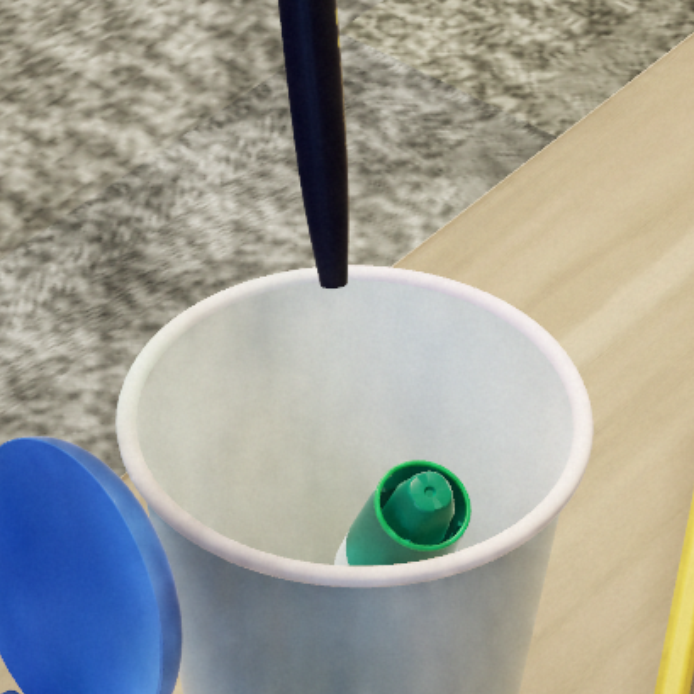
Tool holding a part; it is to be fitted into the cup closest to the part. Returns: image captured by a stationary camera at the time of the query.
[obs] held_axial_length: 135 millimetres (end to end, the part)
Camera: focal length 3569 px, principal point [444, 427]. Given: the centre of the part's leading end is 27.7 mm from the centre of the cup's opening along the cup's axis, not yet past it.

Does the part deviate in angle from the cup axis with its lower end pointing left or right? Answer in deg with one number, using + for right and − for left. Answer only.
6
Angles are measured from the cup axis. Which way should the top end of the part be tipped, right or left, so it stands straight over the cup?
It should be tipped right.
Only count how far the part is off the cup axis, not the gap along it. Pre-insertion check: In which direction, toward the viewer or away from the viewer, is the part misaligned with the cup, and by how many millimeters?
Away from the viewer, 4 mm
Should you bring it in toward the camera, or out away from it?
In toward the camera
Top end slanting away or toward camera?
away
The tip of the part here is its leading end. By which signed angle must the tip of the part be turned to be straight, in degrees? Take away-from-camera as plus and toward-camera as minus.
+15°
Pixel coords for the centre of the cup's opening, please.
[356, 413]
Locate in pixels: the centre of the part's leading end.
[333, 283]
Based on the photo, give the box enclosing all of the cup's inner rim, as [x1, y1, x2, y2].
[134, 275, 573, 564]
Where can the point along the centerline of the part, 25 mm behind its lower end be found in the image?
[321, 154]
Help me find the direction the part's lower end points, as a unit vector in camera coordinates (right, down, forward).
[0.07, 0.90, 0.43]
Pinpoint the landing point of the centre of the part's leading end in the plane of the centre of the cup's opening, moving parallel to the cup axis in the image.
[331, 399]
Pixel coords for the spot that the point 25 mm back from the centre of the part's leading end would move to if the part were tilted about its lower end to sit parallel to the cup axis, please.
[336, 172]
